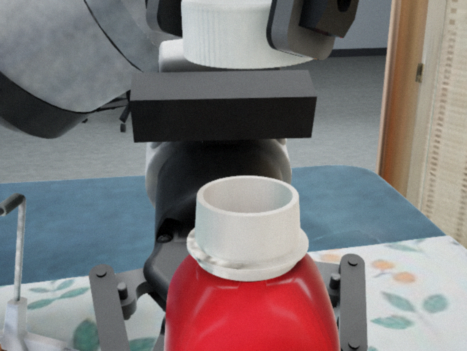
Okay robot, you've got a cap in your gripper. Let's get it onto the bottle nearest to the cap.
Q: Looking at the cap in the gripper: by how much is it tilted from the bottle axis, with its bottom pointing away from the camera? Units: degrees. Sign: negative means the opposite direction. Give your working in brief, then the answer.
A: If it were straight, the cap would be seen about 81° from end-on
It's seen about 78° from end-on
Its top leans 81 - 78 = 3° closer to the camera, so its bottom points farther from the camera
Answer: 3
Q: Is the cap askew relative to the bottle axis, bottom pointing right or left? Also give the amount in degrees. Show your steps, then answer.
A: Bottom at (252, 53)
10 mm back along its center line: (251, 18)
If it were straight, that would be at (252, 18)
The difference has a component of 0.8 px left
At about 3.41 px/mm, that's 0.8 / 3.41 = 0.2 mm
Its top leans asin(0.2 / 10) = 1° that way, so its bottom points right
Answer: 1 degree right
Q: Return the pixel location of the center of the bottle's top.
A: (247, 193)
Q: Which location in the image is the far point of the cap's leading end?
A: (251, 39)
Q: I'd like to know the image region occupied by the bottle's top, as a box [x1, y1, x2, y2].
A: [196, 175, 299, 214]
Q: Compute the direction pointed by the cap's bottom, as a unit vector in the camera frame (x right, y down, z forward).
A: [0.03, 0.92, 0.40]
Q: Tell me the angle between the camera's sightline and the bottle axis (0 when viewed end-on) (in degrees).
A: 68
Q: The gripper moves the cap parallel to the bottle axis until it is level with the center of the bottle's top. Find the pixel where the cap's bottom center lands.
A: (250, 191)
